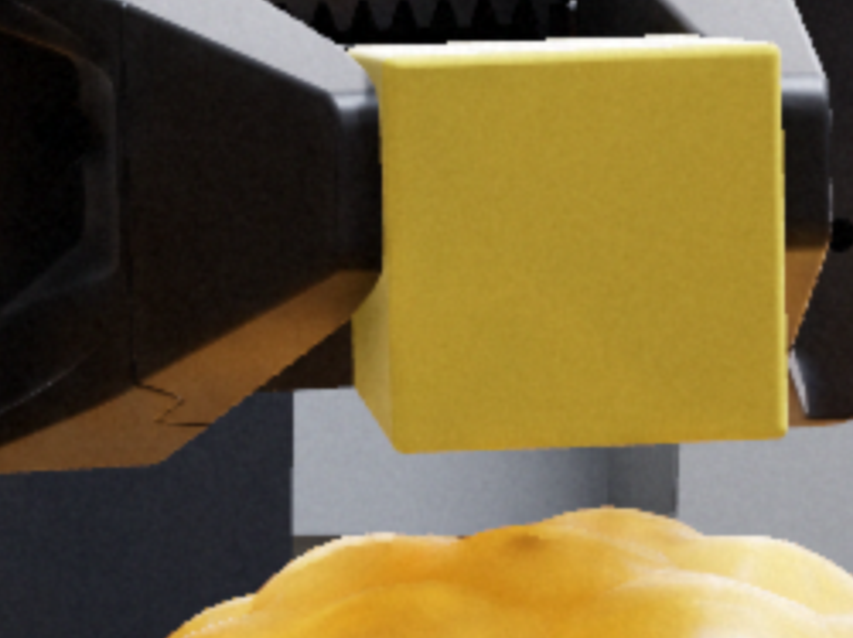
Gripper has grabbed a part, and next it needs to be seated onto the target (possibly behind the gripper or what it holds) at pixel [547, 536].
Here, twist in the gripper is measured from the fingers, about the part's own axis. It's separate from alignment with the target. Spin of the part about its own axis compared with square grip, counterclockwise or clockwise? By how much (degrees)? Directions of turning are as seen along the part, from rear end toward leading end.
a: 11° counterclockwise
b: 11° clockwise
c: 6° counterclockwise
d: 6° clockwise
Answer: d

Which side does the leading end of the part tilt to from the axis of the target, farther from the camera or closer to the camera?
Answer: closer

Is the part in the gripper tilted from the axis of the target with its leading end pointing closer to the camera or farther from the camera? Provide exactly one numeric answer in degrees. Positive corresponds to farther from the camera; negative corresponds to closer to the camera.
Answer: -7

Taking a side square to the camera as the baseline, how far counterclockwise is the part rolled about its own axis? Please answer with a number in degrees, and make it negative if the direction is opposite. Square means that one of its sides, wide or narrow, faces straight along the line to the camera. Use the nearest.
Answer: 10

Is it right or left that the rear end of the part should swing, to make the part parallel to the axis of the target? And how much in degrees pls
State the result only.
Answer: right, 3°

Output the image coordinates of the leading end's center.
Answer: (556, 415)

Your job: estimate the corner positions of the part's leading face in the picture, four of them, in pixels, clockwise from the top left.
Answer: (353, 393), (697, 380), (790, 440), (393, 456)

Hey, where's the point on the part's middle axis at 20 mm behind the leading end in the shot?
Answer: (549, 114)

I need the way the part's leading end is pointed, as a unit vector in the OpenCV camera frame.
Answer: [0.03, 1.00, 0.06]

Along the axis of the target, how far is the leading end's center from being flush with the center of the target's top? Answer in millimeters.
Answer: 9 mm

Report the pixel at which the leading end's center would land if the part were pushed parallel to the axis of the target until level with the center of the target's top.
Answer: (553, 550)

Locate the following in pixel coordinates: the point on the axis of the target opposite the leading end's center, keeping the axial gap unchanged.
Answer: (550, 403)

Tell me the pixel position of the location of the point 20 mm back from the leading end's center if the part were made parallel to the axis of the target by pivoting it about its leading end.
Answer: (563, 118)

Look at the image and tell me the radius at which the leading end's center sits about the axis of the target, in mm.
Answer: 3 mm
